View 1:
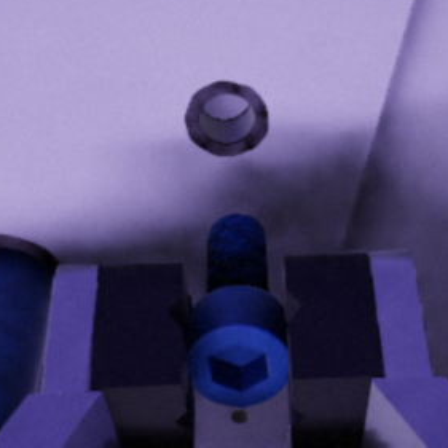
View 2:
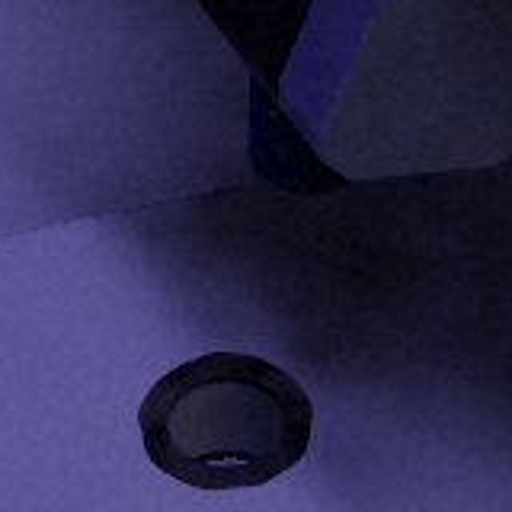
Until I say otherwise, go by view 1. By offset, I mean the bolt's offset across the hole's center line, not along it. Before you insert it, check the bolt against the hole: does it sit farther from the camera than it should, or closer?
Farther

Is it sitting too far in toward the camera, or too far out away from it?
Too far out away from it

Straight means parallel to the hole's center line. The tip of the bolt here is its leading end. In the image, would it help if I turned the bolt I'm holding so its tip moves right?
No

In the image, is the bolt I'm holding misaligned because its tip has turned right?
Yes

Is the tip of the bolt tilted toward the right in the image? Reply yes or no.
yes
